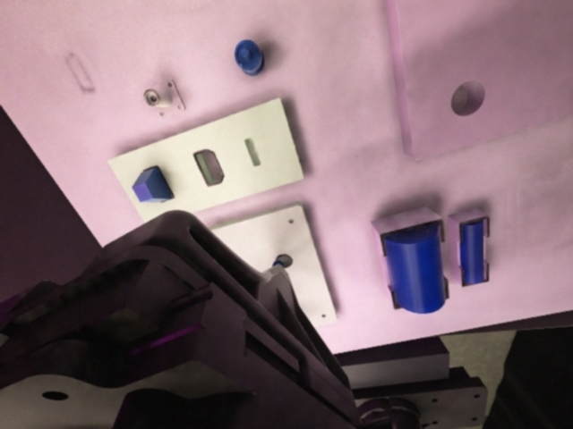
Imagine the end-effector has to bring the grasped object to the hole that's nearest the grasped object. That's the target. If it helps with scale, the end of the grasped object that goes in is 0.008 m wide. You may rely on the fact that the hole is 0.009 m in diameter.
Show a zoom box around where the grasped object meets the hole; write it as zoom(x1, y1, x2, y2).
zoom(210, 210, 310, 310)
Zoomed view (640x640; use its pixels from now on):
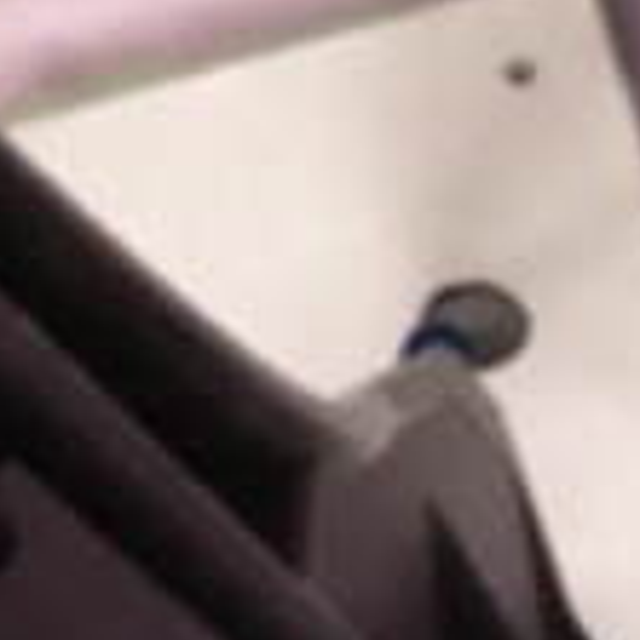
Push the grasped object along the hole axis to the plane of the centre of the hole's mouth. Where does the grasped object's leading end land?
(437, 343)
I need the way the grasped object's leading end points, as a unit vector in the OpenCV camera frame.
[0.10, -0.25, 0.96]
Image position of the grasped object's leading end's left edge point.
(401, 347)
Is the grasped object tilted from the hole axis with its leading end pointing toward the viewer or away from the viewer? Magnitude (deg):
Hard to tell from this view: somewhere between 21° toward and 13° away. A closer look or another angle would help.
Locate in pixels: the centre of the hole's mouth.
(474, 327)
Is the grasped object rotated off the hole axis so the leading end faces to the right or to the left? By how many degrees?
Hard to tell from this view: probably between 17° left and 17° right. I'd look again from closer, or from another side.
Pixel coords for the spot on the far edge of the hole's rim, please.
(471, 360)
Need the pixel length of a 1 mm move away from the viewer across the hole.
7.3
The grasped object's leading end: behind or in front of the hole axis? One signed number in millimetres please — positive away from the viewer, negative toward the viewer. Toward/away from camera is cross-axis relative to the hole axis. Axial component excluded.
2.7
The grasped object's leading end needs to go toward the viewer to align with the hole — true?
Yes
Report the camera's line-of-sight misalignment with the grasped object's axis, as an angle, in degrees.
28
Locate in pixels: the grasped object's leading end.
(436, 352)
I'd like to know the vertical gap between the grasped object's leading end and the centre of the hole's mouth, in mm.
1.8
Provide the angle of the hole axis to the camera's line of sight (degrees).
34
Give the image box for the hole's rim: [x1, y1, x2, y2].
[434, 293, 513, 359]
